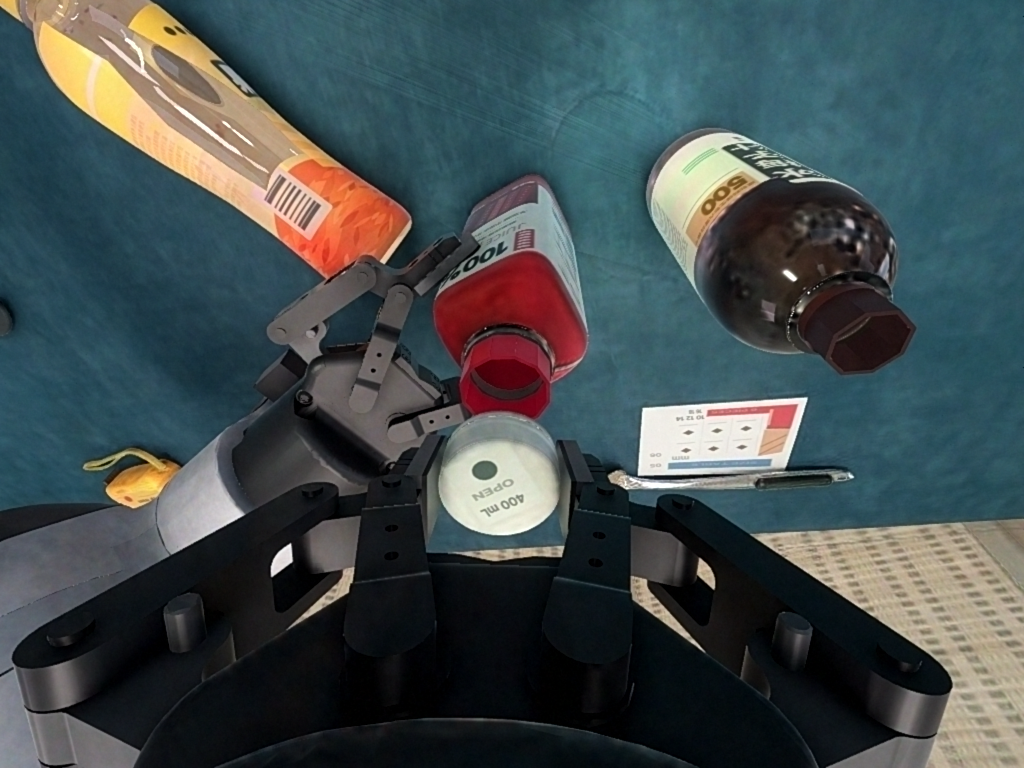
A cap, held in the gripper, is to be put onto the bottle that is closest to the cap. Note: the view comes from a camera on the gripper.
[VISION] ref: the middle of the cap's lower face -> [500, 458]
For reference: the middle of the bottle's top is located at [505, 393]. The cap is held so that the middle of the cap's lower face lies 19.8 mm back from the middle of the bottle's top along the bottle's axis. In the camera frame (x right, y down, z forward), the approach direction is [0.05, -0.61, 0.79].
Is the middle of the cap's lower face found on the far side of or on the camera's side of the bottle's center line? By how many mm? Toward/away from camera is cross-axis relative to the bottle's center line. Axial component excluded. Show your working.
Leading end at [500, 458], bottle at [505, 393]
Gap along the axis ≈ 19.8 mm
Pushed straight on, it lands at [504, 421]
Its miss has a component of 28.3 px away from the camera
Scale that way ≈ 1.95 px/mm
Offset = 28.3 / 1.95 = 14.5 mm
=> Far side, 14.5 mm
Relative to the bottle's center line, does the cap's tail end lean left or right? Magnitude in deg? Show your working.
Leading end at [500, 458]
10 mm back along its center line: [500, 476]
If it were straight, that would be at [498, 480]
The difference has a component of 0.8 px right
At about 2.92 px/mm, that's 0.8 / 2.92 = 0.3 mm
Its tail end leans asin(0.3 / 10) = 2° that way, so its leading end points left
=> Right, 2°
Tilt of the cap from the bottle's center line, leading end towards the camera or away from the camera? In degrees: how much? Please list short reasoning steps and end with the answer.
Leading end at [500, 458]
10 mm back along its center line: [500, 476]
If it were straight, that would be at [498, 480]
The difference has a component of 3.9 px towards the camera
At about 1.91 px/mm, that's 3.9 / 1.91 = 2.0 mm
Its tail end leans asin(2.0 / 10) = 12° that way, so its leading end points away from the camera
=> Away, 12°
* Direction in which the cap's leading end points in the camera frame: [0.01, -0.44, 0.90]
